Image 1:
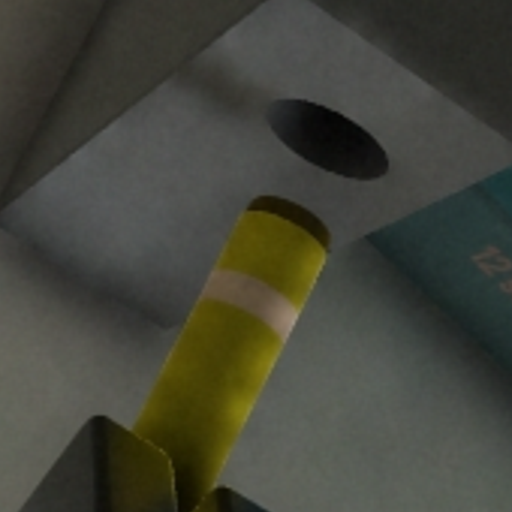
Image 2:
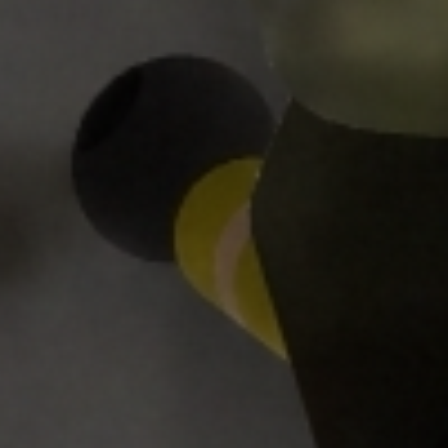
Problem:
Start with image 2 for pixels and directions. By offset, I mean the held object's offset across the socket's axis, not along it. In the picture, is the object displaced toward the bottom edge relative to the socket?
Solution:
Yes
